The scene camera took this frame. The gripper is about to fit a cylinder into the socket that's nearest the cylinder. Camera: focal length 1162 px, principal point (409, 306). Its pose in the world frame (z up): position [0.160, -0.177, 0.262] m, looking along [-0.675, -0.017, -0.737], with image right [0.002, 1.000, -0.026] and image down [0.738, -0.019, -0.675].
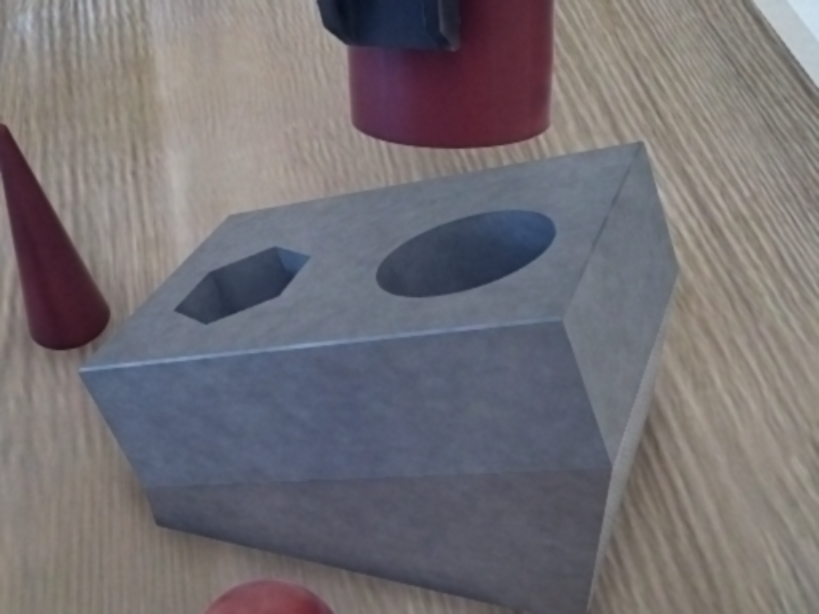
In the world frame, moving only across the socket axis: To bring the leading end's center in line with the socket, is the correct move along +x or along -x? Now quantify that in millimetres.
-x, 3.8 mm
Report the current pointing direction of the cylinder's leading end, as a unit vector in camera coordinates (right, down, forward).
[0.03, 0.89, 0.46]
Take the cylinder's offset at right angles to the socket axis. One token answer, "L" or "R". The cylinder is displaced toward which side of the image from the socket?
R
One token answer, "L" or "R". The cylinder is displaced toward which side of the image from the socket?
R
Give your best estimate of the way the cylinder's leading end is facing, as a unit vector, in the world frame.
[0.35, 0.01, -0.94]
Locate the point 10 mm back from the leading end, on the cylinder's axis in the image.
(449, 74)
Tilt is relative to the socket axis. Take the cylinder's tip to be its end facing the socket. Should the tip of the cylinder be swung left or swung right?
It should be swung right.
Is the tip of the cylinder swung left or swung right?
It's swung left.
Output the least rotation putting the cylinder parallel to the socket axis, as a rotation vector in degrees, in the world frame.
[17, 0, 6]
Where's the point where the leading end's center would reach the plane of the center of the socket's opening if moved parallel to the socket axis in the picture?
(496, 251)
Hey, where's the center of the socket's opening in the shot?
(464, 251)
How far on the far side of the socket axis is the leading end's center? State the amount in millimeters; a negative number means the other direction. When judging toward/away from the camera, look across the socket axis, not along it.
-5.6
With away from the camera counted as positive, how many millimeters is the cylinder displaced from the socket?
-5.6 mm
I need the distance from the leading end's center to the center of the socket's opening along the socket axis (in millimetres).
30.9 mm
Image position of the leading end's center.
(450, 122)
